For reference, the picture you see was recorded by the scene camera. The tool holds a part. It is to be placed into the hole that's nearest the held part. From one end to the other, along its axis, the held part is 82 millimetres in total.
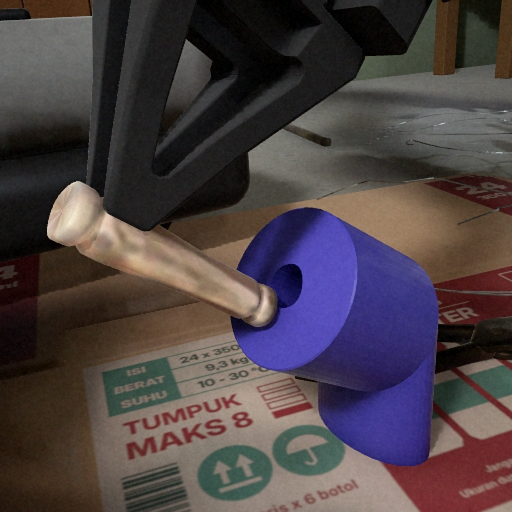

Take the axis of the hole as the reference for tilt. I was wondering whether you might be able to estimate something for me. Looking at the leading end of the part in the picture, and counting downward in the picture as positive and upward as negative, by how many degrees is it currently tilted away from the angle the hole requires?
+5.5°
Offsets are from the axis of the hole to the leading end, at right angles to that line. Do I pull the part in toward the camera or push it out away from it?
Pull it in toward the camera, 5.0 mm.
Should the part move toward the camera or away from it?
toward
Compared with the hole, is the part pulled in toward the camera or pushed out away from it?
Pushed out
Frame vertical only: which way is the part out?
Toward the bottom
